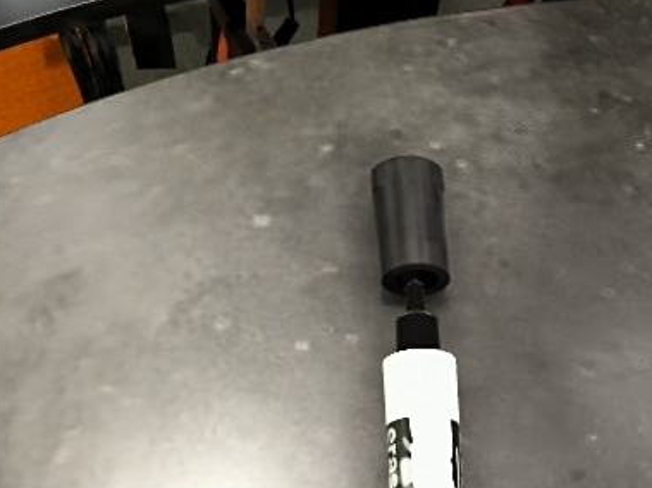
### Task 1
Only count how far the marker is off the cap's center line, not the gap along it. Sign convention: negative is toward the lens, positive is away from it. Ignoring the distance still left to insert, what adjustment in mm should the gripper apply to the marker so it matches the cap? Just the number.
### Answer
5.2
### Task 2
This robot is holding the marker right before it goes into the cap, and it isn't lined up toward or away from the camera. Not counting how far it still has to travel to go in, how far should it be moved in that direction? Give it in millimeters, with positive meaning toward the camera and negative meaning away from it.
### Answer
-5.2 mm
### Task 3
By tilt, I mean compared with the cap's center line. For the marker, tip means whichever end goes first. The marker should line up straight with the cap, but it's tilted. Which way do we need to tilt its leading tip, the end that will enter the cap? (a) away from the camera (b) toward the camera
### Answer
a
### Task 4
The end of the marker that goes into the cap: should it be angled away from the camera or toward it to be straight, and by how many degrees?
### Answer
Away from the camera, 2°
